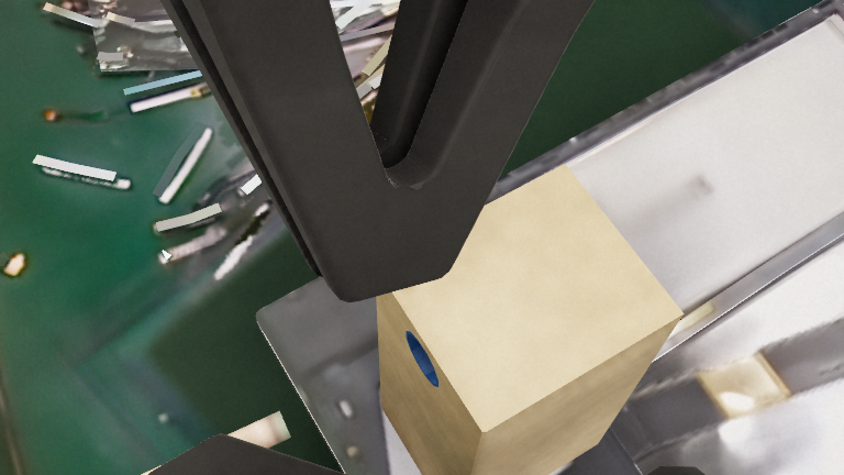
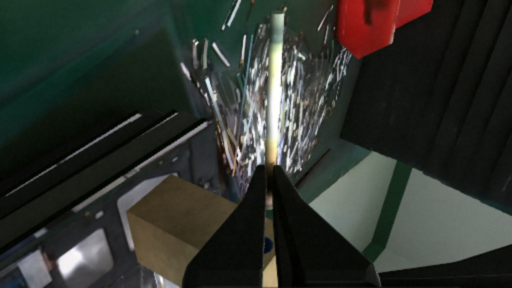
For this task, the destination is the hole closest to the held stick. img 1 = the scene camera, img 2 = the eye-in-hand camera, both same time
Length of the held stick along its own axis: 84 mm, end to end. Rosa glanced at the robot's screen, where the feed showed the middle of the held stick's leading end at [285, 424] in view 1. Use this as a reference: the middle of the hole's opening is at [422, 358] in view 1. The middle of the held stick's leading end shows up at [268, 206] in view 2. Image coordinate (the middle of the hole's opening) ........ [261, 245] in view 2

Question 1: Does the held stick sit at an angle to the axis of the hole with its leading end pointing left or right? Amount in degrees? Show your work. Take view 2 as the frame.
Leading end at [268, 206]
50 mm back along its center line: [273, 102]
If it were straight, that would be at [271, 109]
The difference has a component of 1.1 px right
At about 2.68 px/mm, that's 1.1 / 2.68 = 0.4 mm
Its rear end leans asin(0.4 / 50) = 0° that way
=> 0°

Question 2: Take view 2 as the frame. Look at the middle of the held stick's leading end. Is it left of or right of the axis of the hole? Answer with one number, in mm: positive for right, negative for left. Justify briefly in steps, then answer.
Leading end at [268, 206], hole at [261, 245]
Gap along the axis ≈ 25.9 mm
Pushed straight in, it lands at [266, 245]
Its miss has a component of 5.3 px right
Scale that way ≈ 2.12 px/mm
Offset = 5.3 / 2.12 = 2.5 mm
=> +2.5
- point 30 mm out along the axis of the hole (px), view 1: [267, 445]
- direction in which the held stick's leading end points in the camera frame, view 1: [0.90, -0.39, 0.18]
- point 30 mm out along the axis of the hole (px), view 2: [262, 199]
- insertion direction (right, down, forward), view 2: [-0.01, 0.80, 0.60]
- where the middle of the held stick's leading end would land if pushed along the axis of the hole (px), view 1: [419, 349]

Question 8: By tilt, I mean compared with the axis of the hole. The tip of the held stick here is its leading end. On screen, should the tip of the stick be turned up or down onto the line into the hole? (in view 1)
up
